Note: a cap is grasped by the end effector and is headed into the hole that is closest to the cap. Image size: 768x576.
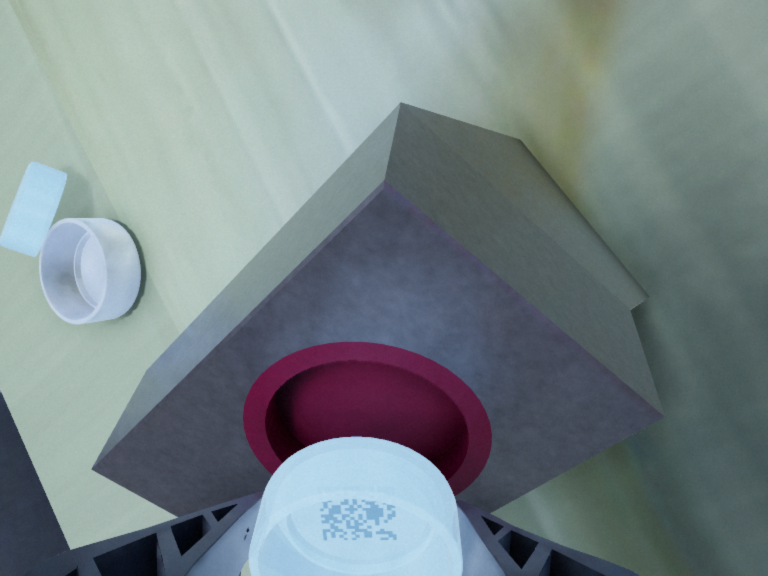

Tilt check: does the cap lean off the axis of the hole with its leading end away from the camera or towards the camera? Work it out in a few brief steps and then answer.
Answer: If it were straight, the cap would be seen about 54° from end-on
It's seen about 47° from end-on
Its tail end leans 54 - 47 = 7° towards the camera, so its leading end points away from the camera
Answer: Away
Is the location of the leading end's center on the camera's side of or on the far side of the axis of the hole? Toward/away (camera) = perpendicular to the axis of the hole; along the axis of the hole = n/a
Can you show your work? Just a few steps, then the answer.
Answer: Leading end at [359, 506], hole at [365, 437]
Gap along the axis ≈ 11.0 mm
Pushed straight in, it lands at [367, 455]
Its miss has a component of 17.7 px away from the camera
Scale that way ≈ 3.73 px/mm
Offset = 17.7 / 3.73 = 4.7 mm
Answer: Far side
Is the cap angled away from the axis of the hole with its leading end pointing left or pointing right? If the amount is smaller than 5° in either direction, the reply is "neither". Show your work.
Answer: Leading end at [359, 506]
10 mm back along its center line: [356, 556]
If it were straight, that would be at [351, 560]
The difference has a component of 3.8 px right
At about 6.43 px/mm, that's 3.8 / 6.43 = 0.6 mm
Its tail end leans asin(0.6 / 10) = 3° that way, so its leading end points left
Answer: neither
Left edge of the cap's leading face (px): [264, 496]
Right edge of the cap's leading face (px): [454, 516]
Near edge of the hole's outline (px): [377, 362]
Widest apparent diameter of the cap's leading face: 191 px
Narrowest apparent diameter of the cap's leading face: 137 px
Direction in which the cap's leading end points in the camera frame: [0.02, -0.48, 0.88]
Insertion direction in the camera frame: [0.10, -0.58, 0.81]
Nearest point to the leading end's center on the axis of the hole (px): [357, 488]
